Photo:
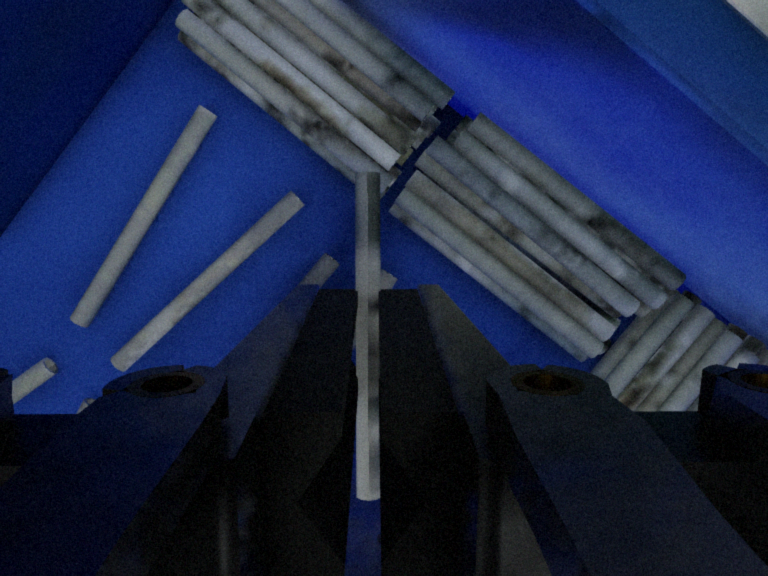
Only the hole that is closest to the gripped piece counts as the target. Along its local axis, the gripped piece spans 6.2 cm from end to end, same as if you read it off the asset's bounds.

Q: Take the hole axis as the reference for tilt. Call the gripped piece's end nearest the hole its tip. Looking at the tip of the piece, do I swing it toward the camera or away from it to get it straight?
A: Away
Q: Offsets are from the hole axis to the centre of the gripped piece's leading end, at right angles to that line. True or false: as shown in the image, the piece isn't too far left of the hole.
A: False
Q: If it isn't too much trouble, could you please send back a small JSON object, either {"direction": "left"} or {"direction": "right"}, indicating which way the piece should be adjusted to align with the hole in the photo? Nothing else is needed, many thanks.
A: {"direction": "right"}
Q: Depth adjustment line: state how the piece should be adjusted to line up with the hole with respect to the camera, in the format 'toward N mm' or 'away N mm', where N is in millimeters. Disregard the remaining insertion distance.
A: toward 4 mm
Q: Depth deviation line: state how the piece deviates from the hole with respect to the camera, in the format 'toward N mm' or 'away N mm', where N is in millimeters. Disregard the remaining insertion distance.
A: away 4 mm
